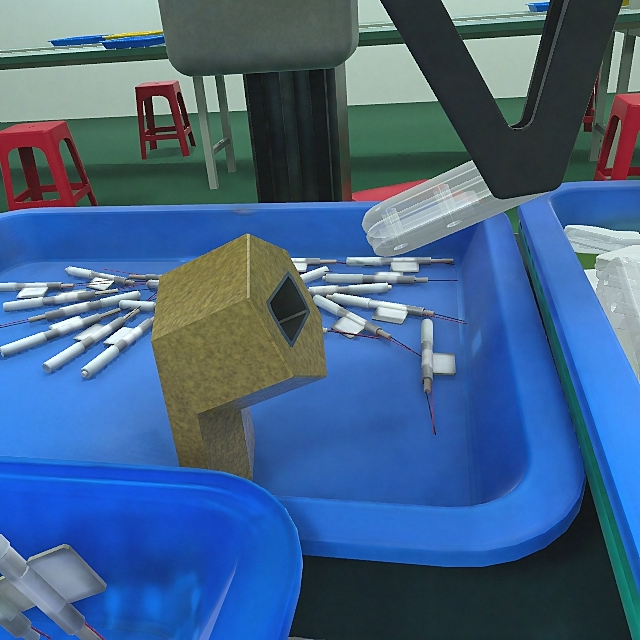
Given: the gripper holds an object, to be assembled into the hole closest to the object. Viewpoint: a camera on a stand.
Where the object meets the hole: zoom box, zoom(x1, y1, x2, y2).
zoom(170, 60, 560, 450)
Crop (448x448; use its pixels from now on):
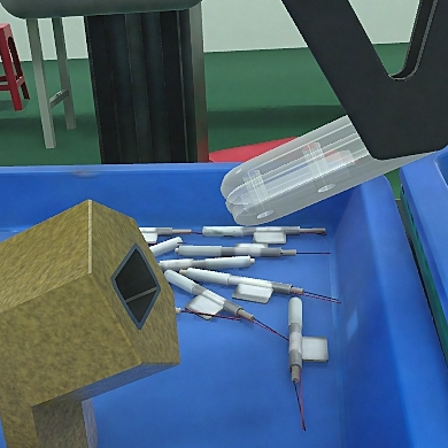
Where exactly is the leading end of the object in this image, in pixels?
(228, 206)
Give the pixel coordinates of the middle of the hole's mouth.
(137, 284)
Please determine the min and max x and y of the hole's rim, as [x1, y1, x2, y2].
[113, 246, 158, 325]
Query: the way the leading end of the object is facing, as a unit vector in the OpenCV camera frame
[-0.88, 0.35, 0.33]
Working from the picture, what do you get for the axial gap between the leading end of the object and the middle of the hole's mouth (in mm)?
28 mm
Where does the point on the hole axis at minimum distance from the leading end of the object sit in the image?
(241, 239)
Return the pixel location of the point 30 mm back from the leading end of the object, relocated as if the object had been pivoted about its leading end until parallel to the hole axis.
(352, 151)
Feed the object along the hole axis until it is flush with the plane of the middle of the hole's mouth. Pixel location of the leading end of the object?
(125, 253)
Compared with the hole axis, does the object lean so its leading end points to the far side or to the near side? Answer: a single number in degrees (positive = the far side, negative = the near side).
0
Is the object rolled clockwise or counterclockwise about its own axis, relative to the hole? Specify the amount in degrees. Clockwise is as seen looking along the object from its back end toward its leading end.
Clockwise, 27°
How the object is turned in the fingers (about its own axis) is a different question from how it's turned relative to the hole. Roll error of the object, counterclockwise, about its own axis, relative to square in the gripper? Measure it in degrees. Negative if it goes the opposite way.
-23
